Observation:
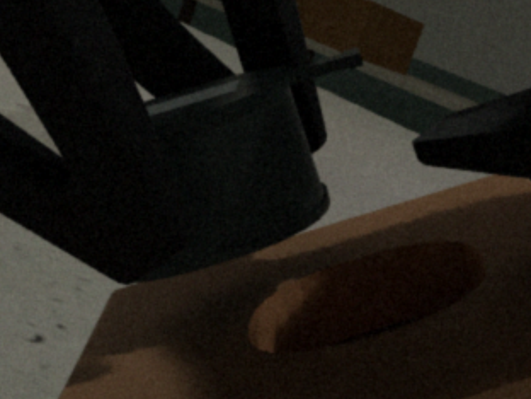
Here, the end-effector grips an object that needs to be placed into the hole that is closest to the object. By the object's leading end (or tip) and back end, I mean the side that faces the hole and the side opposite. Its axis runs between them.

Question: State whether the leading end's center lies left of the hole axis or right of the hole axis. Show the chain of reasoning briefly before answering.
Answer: Leading end at [224, 232], hole at [366, 291]
Gap along the axis ≈ 9.9 mm
Pushed straight in, it lands at [245, 291]
Its miss has a component of 113.8 px left
Scale that way ≈ 6.92 px/mm
Offset = 113.8 / 6.92 = 16.4 mm
Answer: left

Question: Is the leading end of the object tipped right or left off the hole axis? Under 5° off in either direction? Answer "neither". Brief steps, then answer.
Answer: Leading end at [224, 232]
20 mm back along its center line: [176, 105]
If it were straight, that would be at [177, 105]
The difference has a component of 1.3 px left
At about 7.19 px/mm, that's 1.3 / 7.19 = 0.2 mm
Its back end leans asin(0.2 / 20) = 1° that way, so its leading end points right
Answer: neither

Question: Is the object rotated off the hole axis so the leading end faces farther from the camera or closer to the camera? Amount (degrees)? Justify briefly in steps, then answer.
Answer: Leading end at [224, 232]
20 mm back along its center line: [176, 105]
If it were straight, that would be at [177, 105]
The difference has a component of 0.3 px closer to the camera
At about 0.94 px/mm, that's 0.3 / 0.94 = 0.3 mm
Its back end leans asin(0.3 / 20) = 1° that way, so its leading end points farther from the camera
Answer: 1° farther

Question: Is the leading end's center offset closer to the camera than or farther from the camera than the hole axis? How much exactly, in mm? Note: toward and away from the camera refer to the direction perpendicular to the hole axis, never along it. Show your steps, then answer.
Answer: Leading end at [224, 232], hole at [366, 291]
Gap along the axis ≈ 9.9 mm
Pushed straight in, it lands at [245, 291]
Its miss has a component of 39.5 px farther from the camera
Scale that way ≈ 2.38 px/mm
Offset = 39.5 / 2.38 = 16.6 mm
Answer: 16.6 mm farther
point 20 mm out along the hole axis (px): [323, 156]
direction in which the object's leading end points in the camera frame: [0.26, 0.90, 0.34]
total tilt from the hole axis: 1°
